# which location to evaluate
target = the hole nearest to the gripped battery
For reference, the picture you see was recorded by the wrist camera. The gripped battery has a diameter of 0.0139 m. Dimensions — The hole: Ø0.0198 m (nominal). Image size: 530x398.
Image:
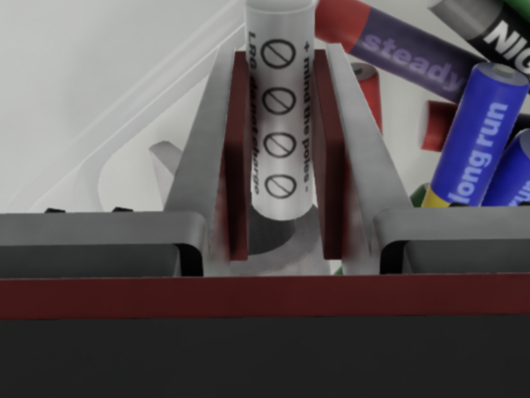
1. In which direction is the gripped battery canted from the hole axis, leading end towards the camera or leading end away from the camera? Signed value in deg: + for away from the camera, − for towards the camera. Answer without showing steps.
3
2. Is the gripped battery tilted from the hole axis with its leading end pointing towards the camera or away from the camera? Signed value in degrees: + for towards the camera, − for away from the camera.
-3
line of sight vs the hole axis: 55 deg
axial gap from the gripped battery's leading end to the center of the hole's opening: 4.5 mm
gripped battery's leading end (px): (282, 208)
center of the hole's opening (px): (254, 228)
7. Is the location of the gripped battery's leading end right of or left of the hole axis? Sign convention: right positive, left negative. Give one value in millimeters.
7.2
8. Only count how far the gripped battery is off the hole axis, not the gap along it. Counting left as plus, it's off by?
-7.2 mm
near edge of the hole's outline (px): (257, 254)
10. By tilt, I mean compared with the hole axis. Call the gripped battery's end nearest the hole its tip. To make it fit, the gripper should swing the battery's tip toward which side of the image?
Right
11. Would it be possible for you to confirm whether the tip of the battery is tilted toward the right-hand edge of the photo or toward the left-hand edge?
It is tilted toward the left-hand edge.
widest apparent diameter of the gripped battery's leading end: 55 px
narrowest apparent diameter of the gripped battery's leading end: 33 px
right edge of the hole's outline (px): (296, 220)
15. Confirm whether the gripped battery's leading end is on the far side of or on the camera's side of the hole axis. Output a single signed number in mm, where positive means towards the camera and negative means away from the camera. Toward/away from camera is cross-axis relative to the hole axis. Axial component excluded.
0.8
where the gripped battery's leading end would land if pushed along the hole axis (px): (285, 225)
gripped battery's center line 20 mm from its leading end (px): (281, 132)
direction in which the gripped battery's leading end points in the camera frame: [0.03, 0.90, 0.44]
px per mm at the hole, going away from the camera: 2.5
